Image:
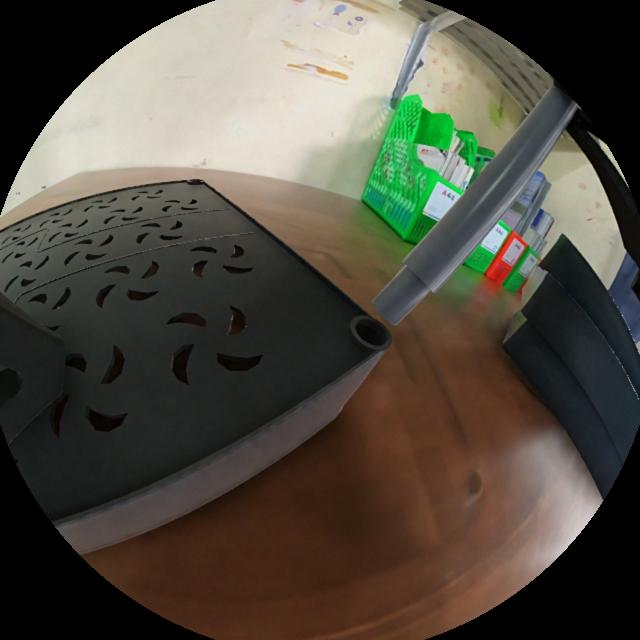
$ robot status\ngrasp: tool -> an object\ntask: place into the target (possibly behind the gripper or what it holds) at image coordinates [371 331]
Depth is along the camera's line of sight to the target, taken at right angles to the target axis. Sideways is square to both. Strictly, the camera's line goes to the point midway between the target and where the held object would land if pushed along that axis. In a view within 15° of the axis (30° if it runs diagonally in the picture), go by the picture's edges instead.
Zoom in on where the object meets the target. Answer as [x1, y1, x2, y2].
[290, 240, 490, 440]
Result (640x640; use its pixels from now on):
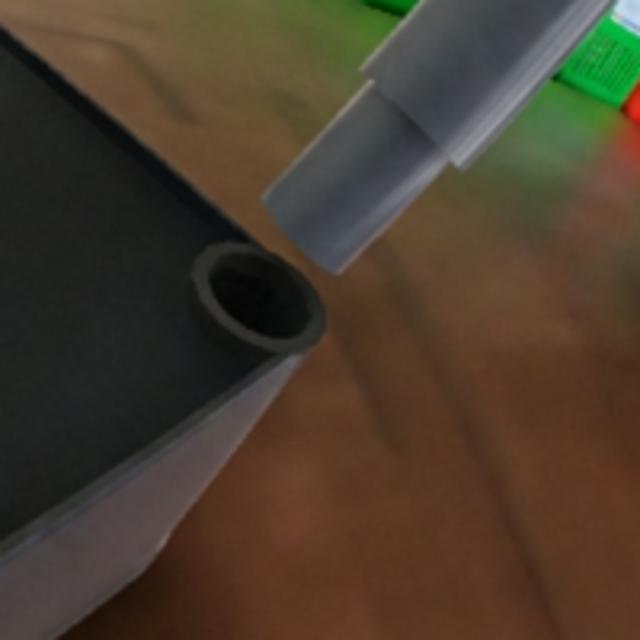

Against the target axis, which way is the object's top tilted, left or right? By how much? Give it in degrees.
right, 12 deg

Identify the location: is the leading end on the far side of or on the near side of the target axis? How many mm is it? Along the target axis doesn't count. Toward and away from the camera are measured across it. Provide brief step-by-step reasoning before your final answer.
Leading end at (301, 233), target at (261, 293)
Gap along the axis ≈ 5.3 mm
Pushed straight in, it lands at (281, 265)
Its miss has a component of 34.4 px to the far side
Scale that way ≈ 5.04 px/mm
Offset = 34.4 / 5.04 = 6.8 mm
Final answer: far side, 6.8 mm

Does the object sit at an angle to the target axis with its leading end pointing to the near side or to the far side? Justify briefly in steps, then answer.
If it were straight, the object would be seen about 59° from end-on
It's seen about 78° from end-on
Its top leans 78 - 59 = 19° to the far side, so its leading end points to the near side
Final answer: near side
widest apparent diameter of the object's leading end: 108 px
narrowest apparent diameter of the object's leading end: 23 px
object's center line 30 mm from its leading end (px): (483, 41)
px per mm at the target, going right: 9.0
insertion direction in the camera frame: [-0.30, 0.71, 0.64]
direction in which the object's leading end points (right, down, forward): [-0.61, 0.68, 0.41]
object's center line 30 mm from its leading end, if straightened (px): (434, 6)
